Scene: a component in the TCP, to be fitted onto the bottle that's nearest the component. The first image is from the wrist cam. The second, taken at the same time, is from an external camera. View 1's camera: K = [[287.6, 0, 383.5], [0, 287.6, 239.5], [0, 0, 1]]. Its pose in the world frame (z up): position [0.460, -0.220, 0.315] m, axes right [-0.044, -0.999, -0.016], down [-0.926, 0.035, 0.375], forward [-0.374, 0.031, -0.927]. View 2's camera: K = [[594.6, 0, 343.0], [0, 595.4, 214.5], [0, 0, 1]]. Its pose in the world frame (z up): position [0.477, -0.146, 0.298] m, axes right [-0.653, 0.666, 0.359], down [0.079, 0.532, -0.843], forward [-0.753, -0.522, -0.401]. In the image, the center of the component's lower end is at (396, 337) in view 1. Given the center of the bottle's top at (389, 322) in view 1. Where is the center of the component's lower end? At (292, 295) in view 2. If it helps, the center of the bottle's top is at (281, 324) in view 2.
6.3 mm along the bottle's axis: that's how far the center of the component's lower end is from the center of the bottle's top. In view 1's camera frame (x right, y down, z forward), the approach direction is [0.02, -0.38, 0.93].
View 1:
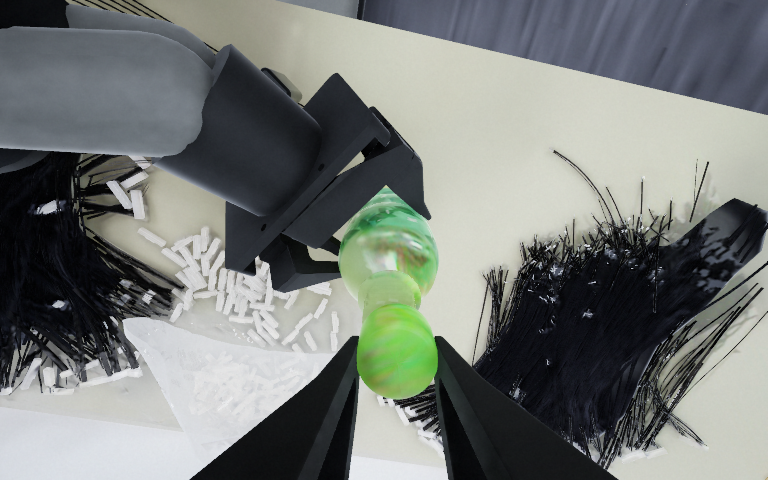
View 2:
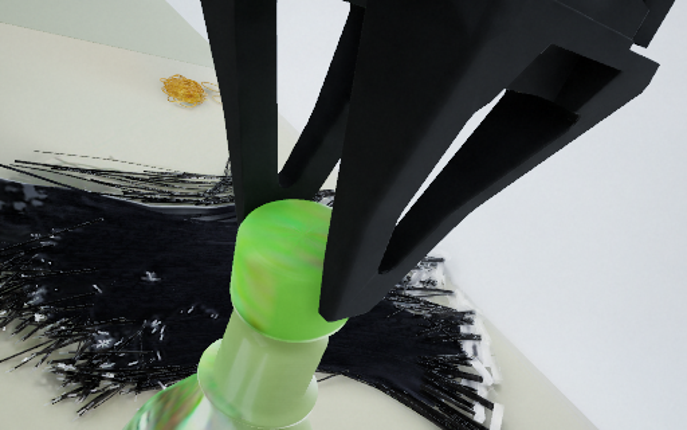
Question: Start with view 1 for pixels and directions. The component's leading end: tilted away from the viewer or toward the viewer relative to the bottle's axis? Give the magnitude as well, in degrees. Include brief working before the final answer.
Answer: If it were straight, the component would be seen about 41° from end-on
It's seen about 26° from end-on
Its rear end leans 41 - 26 = 15° toward the viewer, so its leading end points away from the viewer
Answer: 15 degrees away

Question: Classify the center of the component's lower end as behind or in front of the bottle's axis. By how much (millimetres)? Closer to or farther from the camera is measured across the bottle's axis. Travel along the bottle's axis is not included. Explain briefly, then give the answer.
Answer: View 1: leading end at (396, 337), bottle at (389, 322)
View 2: leading end at (292, 295), bottle at (281, 324)
Let g be the gap along the axis, d the offset away from view 1's camera, and s the offset to the right in view 1
s ≈ 2.4 mm
In view 1 it looks 6.1 mm out along the axis: 0.62 g + 0.79 d - 0.01 s = 6.1
In view 2 it looks -0.2 mm across the axis (right is positive): 0.61 d - 0.8 s = -0.2
Solving: g = 6.3 mm, d = 2.8 mm
Answer: 2.8 mm behind

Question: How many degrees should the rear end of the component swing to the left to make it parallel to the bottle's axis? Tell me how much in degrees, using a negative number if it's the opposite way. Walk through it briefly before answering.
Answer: Leading end at (396, 337)
10 mm back along its center line: (396, 349)
If it were straight, that would be at (396, 355)
The difference has a component of 0.0 px to the right
At about 2.62 px/mm, that's 0.0 / 2.62 = 0.0 mm
Its rear end leans asin(0.0 / 10) = 0° that way
Answer: 0
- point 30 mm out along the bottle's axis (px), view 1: (390, 379)
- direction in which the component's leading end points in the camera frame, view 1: [0.02, -0.12, 0.99]
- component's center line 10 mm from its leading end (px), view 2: (297, 265)
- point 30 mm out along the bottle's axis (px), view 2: (324, 220)
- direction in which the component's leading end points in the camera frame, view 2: [-0.17, 0.79, 0.58]
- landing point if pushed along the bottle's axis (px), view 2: (284, 316)
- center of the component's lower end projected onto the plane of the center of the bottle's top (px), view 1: (395, 327)
